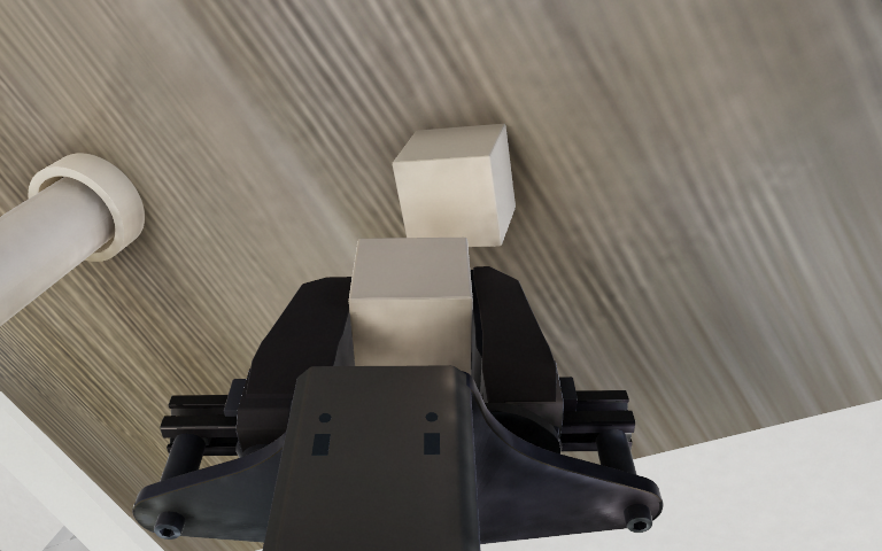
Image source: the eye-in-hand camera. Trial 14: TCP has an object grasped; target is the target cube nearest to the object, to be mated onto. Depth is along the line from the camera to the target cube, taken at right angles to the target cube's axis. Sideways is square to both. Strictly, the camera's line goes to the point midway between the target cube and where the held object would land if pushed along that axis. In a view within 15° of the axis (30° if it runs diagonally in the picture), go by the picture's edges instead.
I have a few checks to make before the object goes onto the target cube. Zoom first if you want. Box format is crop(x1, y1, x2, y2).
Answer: crop(220, 40, 540, 360)
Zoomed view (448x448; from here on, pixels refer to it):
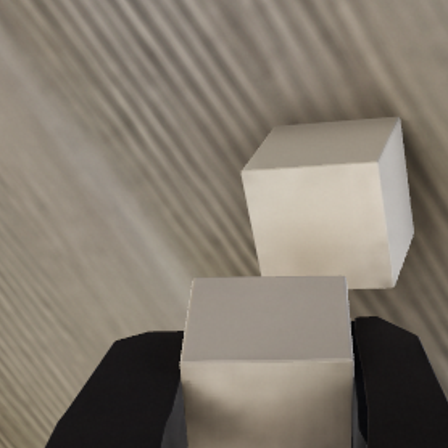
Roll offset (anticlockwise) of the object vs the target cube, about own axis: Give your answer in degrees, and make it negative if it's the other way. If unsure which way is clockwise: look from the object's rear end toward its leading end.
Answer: -9
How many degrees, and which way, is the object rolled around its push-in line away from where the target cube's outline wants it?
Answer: 9° clockwise.
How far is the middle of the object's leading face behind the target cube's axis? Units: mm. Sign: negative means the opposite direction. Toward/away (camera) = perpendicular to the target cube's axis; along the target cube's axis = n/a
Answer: 9
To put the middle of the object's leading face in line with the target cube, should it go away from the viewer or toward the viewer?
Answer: toward
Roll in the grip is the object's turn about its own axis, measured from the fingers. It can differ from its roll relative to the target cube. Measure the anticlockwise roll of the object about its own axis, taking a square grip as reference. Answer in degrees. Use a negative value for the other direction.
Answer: 0
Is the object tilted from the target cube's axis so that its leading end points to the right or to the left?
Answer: left
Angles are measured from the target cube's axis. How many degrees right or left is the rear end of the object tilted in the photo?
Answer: 15° right.
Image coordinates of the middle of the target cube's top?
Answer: (317, 231)
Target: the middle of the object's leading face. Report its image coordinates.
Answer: (271, 340)
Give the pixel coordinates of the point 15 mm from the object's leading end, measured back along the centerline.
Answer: (270, 386)
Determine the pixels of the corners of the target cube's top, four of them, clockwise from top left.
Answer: (238, 169), (378, 162), (395, 291), (263, 293)
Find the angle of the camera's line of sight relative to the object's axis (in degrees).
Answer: 35
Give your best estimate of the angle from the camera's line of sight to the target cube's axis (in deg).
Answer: 30
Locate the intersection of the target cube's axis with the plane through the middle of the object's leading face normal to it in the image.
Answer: (279, 302)
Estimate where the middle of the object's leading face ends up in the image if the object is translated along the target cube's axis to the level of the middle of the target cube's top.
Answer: (310, 266)
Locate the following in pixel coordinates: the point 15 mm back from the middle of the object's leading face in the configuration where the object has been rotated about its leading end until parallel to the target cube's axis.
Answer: (249, 382)
